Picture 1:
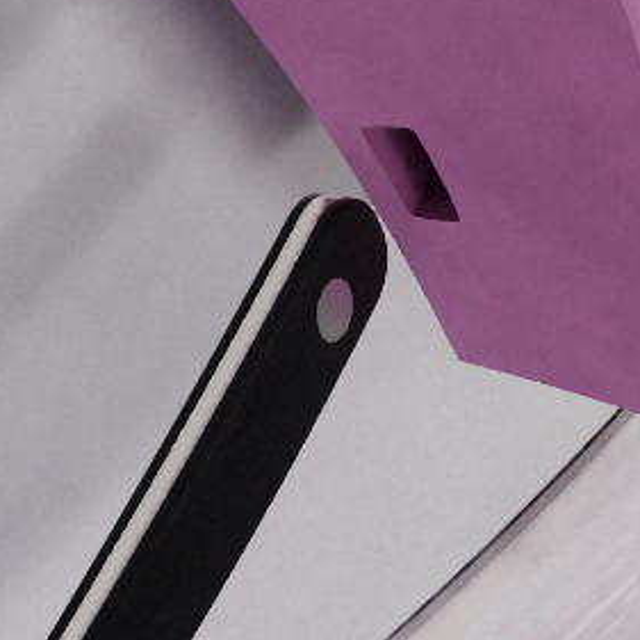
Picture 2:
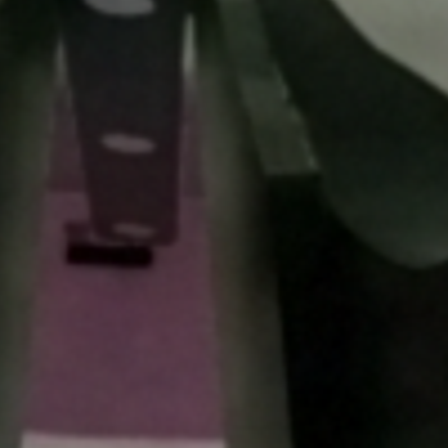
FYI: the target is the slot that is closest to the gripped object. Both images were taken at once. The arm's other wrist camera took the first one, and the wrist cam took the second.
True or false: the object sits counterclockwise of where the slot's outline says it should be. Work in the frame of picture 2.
False.

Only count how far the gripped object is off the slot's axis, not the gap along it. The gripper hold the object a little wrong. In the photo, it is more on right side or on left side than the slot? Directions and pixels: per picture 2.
Right side

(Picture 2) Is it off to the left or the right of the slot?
right
